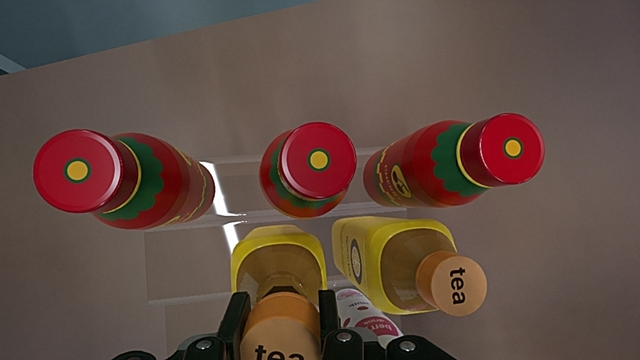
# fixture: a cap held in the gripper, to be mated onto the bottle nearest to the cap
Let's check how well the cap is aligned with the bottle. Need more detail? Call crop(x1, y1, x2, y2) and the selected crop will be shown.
crop(220, 220, 350, 350)
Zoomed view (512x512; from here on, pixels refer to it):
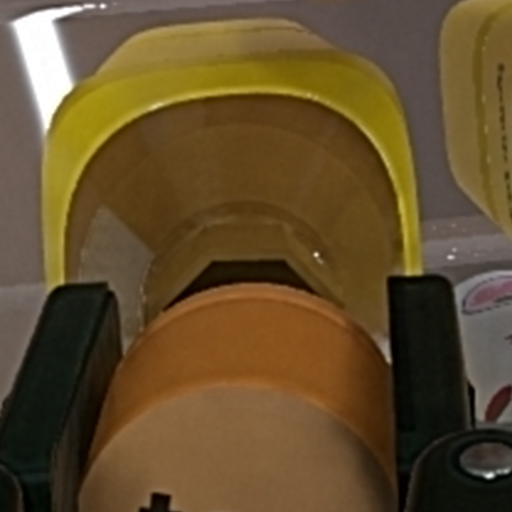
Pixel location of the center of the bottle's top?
(246, 347)
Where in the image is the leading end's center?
(255, 418)
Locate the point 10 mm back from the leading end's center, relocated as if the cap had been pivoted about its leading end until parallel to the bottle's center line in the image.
(259, 451)
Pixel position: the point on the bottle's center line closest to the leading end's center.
(254, 416)
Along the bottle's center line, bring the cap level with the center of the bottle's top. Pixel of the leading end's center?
(247, 349)
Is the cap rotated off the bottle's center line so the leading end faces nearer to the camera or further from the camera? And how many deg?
Nearer, 12 deg
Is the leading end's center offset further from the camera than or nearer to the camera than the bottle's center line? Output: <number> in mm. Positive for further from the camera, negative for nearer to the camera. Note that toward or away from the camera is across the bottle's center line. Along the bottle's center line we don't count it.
0
